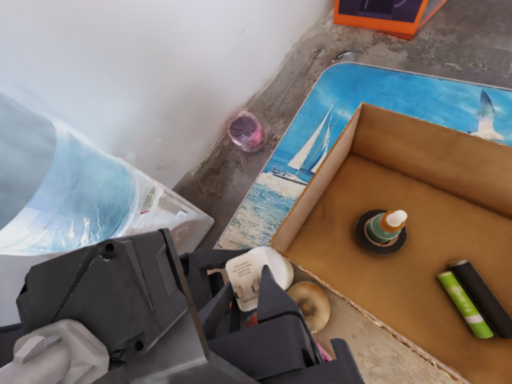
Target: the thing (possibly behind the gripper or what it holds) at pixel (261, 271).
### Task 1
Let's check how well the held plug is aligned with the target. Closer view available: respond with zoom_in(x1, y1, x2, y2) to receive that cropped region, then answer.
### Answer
zoom_in(210, 220, 310, 320)
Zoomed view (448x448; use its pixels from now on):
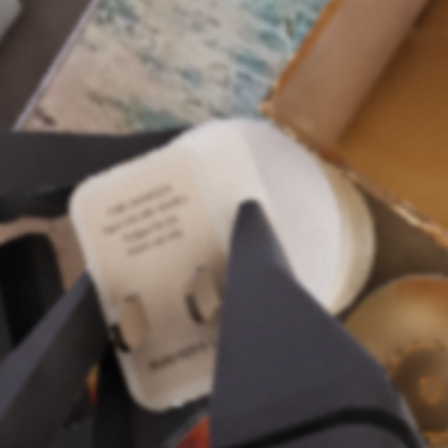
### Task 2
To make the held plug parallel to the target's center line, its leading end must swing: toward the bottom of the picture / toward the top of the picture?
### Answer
Down
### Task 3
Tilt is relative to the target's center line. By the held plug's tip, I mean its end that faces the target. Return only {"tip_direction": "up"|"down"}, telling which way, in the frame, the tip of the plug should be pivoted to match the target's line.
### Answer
{"tip_direction": "down"}
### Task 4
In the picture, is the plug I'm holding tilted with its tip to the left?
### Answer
Yes
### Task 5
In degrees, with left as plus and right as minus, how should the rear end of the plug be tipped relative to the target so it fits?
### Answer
+2°
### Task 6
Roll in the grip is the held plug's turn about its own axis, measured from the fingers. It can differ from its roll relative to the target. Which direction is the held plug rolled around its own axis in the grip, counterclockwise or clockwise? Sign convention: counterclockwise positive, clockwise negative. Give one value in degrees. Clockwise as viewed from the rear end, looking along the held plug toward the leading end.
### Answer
2
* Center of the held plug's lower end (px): (218, 229)
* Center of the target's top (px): (231, 230)
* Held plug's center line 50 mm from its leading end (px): (163, 277)
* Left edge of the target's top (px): (127, 231)
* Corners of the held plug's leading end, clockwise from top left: (133, 163), (239, 120), (309, 298), (197, 342)
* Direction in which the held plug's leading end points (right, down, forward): [0.20, 0.19, 0.96]
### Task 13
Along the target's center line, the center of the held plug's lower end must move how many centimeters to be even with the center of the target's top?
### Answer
Can't tell exactly when looking along the axis: about 0.00 to 1.80 cm. A side view would settle it.
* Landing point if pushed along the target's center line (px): (232, 231)
